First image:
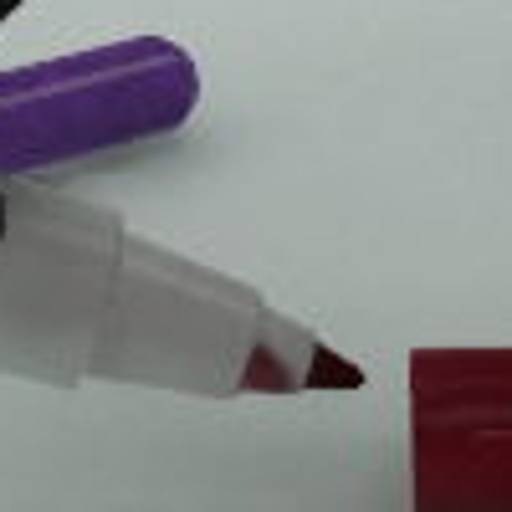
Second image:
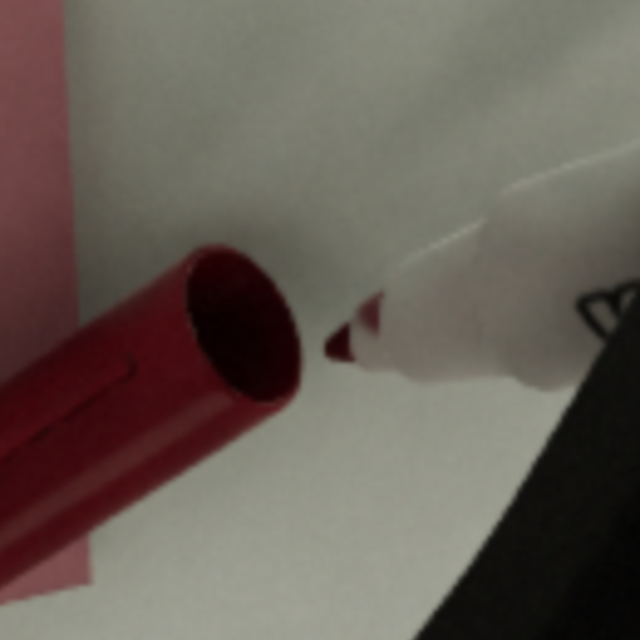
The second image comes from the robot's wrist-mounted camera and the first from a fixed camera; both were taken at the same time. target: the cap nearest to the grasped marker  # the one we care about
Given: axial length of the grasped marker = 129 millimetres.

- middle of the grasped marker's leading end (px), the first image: (367, 382)
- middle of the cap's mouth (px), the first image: (412, 436)
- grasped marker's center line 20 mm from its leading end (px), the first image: (154, 319)
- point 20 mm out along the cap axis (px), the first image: (187, 442)
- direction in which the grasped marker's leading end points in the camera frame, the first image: [0.93, 0.25, 0.27]
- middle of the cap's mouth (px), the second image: (244, 324)
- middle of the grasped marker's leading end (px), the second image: (324, 350)
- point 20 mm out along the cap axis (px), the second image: (441, 194)
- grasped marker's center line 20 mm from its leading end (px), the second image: (497, 298)
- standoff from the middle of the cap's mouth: 3.9 mm
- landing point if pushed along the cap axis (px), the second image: (286, 376)
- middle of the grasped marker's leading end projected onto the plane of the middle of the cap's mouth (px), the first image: (411, 380)
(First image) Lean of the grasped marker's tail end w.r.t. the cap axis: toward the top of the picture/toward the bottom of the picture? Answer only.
up
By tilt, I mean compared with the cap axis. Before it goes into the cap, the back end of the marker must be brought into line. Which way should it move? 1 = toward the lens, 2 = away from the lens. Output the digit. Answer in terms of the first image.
2
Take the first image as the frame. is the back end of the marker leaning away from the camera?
no
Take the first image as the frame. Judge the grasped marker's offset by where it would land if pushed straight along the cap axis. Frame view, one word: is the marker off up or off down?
up
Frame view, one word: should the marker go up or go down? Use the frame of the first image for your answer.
down
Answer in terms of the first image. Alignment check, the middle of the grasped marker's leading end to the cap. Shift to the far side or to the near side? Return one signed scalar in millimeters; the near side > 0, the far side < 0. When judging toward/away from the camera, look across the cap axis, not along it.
+3.2
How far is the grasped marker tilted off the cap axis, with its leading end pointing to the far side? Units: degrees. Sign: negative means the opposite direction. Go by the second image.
+22
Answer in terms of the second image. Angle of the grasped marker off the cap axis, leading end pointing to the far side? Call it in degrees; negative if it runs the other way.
+22
